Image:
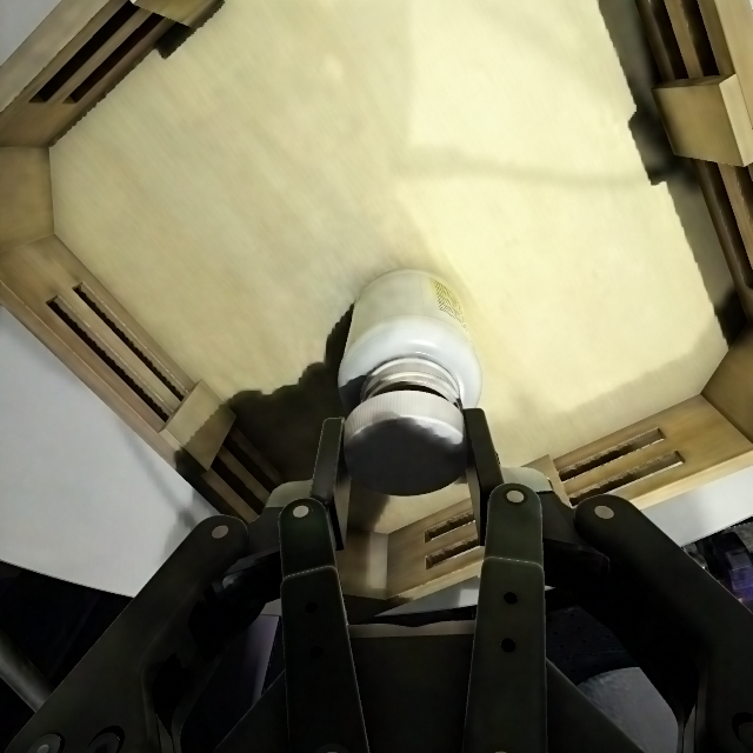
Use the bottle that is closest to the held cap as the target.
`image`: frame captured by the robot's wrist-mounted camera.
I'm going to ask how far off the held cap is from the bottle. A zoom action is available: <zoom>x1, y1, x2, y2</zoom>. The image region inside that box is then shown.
<zoom>270, 290, 500, 520</zoom>
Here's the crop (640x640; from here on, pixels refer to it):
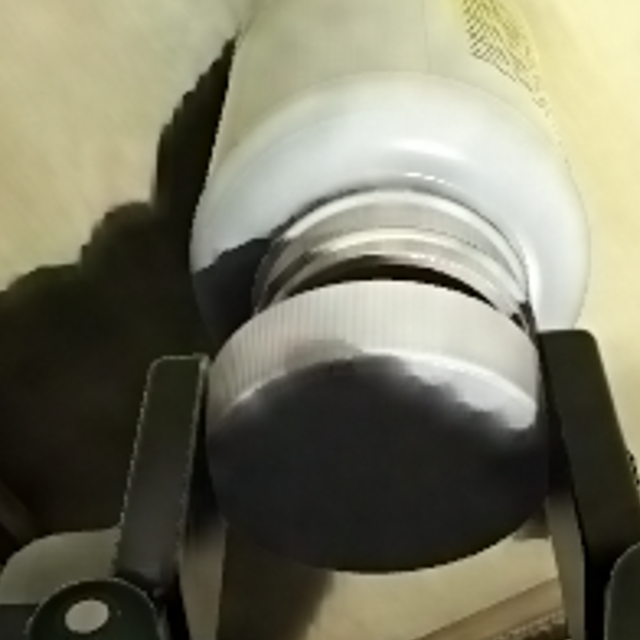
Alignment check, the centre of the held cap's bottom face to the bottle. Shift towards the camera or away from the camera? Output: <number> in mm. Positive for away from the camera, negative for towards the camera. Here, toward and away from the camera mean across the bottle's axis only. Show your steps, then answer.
Leading end at [376, 400], bottle at [392, 375]
Gap along the axis ≈ 8.1 mm
Pushed straight on, it lands at [375, 363]
Its miss has a component of 12.7 px towards the camera
Scale that way ≈ 6.72 px/mm
Offset = 12.7 / 6.72 = 1.9 mm
=> 1.9
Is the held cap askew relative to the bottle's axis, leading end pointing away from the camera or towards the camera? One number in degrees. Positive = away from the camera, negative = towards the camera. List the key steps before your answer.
Leading end at [376, 400]
10 mm back along its center line: [379, 468]
If it were straight, that would be at [376, 452]
The difference has a component of 18.0 px away from the camera
At about 7.12 px/mm, that's 18.0 / 7.12 = 2.5 mm
Its rear end leans asin(2.5 / 10) = 14° that way, so its leading end points towards the camera
=> -14
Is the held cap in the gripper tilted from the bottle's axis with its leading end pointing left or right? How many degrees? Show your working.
Leading end at [376, 400]
10 mm back along its center line: [379, 468]
If it were straight, that would be at [376, 452]
The difference has a component of 2.4 px right
At about 8.85 px/mm, that's 2.4 / 8.85 = 0.3 mm
Its rear end leans asin(0.3 / 10) = 2° that way, so its leading end points left
=> 2° left
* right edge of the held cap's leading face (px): [547, 395]
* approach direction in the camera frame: [0.04, -0.47, 0.88]
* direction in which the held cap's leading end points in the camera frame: [0.00, -0.68, 0.73]
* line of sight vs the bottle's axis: 34°
